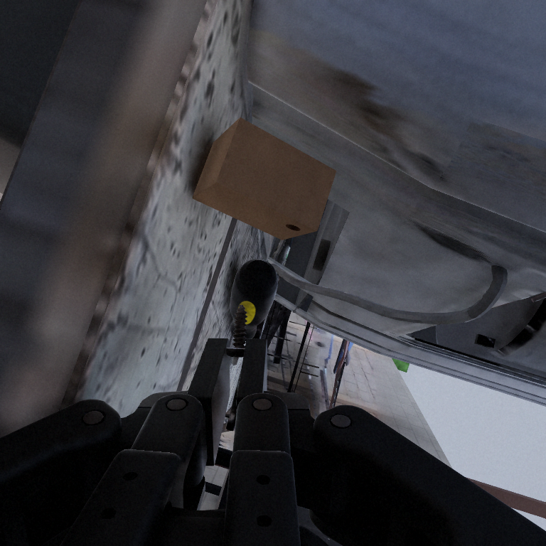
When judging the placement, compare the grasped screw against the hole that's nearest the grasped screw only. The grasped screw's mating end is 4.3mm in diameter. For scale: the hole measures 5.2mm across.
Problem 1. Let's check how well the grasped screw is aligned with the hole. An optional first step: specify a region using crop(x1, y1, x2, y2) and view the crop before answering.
crop(160, 190, 420, 450)
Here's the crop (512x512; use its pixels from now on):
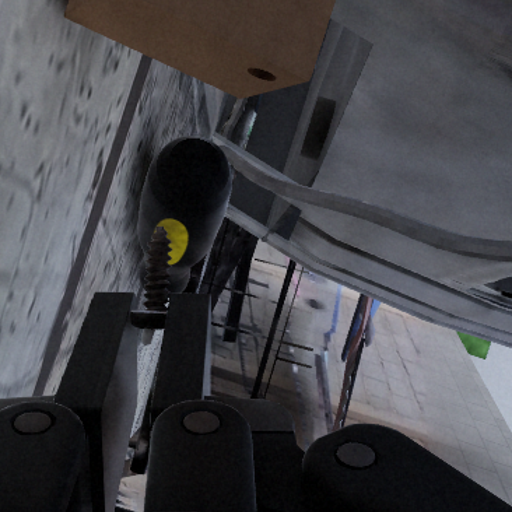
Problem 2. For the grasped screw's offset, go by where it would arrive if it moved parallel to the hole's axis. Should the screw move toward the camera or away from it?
toward
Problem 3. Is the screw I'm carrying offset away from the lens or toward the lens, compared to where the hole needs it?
It's offset away from the lens.
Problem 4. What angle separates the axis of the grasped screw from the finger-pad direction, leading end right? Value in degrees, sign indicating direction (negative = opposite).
1
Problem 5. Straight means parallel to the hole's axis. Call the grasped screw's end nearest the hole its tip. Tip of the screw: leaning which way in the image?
Left
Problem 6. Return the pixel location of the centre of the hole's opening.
(261, 74)
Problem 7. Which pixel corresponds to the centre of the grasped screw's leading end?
(160, 226)
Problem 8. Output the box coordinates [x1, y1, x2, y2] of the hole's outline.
[247, 67, 276, 80]
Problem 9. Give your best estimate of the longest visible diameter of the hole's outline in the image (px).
30 px
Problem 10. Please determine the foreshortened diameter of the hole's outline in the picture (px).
9 px
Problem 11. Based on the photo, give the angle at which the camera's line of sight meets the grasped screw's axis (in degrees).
84°
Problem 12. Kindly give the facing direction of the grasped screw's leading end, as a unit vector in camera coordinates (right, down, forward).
[0.05, -0.98, 0.18]
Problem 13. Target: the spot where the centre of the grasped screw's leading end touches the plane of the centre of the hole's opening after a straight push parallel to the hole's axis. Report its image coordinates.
(215, 63)
